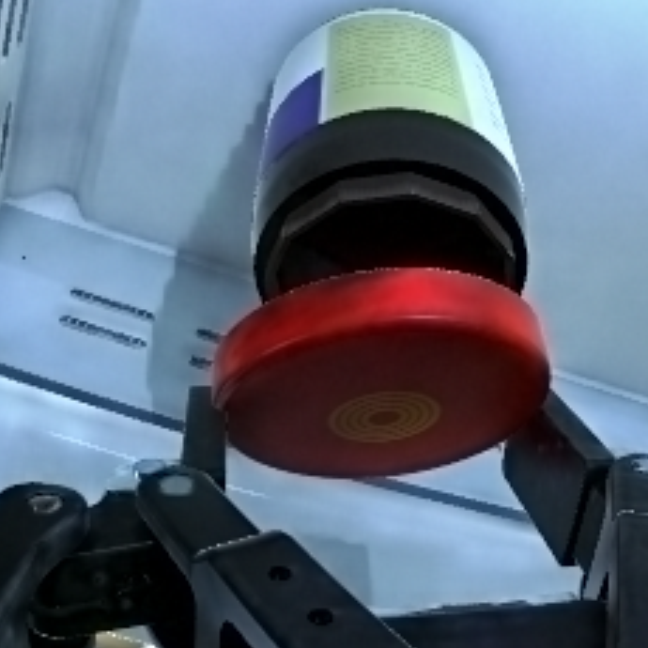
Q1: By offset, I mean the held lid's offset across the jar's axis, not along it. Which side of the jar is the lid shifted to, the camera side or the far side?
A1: The camera side, 8 mm.

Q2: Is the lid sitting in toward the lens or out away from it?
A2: in

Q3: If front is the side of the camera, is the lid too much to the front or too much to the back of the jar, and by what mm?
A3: Too much to the front, 8 mm.

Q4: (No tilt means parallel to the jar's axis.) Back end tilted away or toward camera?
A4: away

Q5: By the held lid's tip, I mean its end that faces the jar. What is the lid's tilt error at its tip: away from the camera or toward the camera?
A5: The tip is off by 13° toward the camera.

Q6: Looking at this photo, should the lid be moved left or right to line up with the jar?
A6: It should be moved right.

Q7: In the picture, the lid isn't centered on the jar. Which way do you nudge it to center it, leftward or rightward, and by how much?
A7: Rightward, 3 mm

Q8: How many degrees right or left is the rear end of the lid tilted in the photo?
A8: 6° right.

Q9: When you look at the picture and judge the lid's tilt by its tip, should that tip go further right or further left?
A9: The tip should go further right.
